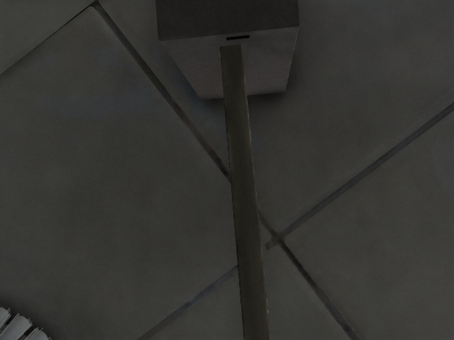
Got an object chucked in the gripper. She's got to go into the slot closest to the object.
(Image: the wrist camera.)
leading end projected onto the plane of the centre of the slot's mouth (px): (229, 32)
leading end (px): (230, 46)

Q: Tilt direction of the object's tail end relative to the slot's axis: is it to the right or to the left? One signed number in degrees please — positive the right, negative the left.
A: 1
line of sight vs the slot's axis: 71°

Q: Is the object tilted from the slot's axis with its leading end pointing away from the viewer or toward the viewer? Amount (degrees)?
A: away, 14°

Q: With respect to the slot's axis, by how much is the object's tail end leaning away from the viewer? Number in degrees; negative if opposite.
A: -14
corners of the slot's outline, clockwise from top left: (225, 37), (249, 35), (249, 37), (225, 40)
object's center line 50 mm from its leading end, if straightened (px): (249, 276)
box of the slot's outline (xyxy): [225, 35, 249, 40]
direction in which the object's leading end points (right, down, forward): [-0.08, -0.95, 0.29]
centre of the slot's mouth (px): (237, 37)
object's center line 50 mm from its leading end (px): (252, 279)

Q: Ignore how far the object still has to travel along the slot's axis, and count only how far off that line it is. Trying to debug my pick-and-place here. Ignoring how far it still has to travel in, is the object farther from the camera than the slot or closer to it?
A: Closer

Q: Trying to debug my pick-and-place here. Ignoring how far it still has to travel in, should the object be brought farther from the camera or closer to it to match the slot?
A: Farther

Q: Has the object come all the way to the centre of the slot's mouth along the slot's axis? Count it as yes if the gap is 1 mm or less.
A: no
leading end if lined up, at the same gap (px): (238, 51)

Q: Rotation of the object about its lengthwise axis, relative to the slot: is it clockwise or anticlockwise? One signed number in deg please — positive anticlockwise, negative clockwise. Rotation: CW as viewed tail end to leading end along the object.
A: 0
